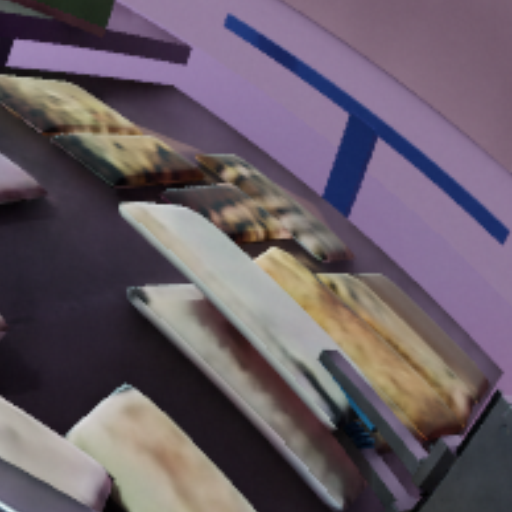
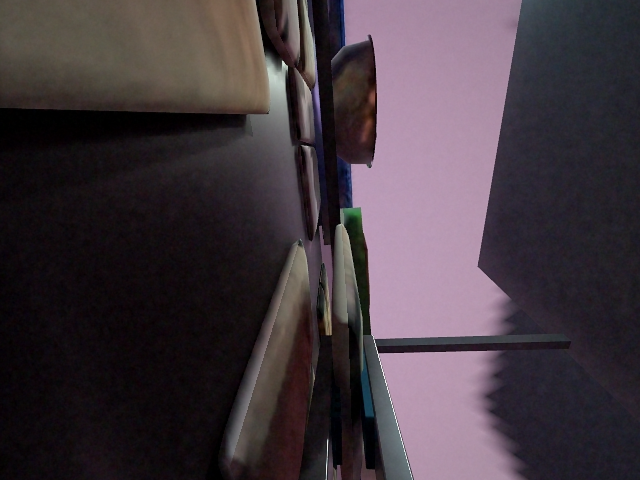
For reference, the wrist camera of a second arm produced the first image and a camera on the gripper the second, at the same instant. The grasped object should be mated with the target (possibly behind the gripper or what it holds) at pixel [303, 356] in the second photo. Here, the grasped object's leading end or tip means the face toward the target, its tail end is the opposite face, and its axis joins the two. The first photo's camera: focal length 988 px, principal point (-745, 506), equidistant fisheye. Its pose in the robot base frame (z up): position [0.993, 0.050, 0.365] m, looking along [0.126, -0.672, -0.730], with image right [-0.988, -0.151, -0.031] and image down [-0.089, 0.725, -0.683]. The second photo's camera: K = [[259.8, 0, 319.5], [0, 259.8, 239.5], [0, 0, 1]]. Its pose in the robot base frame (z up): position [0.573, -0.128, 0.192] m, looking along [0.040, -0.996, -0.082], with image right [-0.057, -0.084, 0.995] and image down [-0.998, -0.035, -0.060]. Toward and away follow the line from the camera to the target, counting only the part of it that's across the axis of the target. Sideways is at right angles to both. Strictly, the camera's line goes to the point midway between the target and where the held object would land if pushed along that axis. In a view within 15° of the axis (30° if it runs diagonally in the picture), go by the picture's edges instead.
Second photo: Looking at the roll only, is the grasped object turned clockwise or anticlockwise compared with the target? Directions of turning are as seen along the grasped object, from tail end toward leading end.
clockwise

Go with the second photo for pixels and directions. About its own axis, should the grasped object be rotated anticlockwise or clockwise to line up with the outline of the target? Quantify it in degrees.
anticlockwise, 6.0 degrees

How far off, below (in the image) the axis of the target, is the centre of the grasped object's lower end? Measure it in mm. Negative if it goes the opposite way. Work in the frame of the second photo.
-30.2

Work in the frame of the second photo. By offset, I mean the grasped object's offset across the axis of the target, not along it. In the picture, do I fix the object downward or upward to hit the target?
Fix it downward in the picture.
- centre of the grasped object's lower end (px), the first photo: (251, 313)
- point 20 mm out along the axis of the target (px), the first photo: (289, 342)
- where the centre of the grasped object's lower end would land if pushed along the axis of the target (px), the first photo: (232, 346)
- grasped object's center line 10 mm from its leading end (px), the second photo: (349, 308)

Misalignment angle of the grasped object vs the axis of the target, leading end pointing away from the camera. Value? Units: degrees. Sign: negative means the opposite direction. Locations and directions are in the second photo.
-0.6

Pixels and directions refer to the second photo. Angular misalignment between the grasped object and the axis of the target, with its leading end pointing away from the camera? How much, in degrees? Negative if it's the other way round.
-0.6
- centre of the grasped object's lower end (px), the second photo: (335, 309)

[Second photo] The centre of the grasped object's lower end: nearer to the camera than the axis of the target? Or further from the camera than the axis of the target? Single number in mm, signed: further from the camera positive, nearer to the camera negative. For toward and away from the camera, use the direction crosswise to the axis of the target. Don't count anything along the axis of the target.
+4.7

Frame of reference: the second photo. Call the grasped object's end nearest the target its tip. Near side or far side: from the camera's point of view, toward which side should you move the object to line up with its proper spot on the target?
Near side
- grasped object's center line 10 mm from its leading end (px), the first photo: (259, 298)
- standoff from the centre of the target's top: 22.8 mm

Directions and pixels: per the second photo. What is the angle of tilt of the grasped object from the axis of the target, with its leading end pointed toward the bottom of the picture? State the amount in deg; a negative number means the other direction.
-1.0
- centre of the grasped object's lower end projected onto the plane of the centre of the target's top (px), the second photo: (303, 310)
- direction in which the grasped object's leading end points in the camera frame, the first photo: [0.01, 0.68, 0.73]
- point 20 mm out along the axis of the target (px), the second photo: (333, 356)
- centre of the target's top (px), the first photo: (272, 370)

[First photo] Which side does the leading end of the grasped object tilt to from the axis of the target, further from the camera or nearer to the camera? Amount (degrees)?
nearer, 1.1 degrees
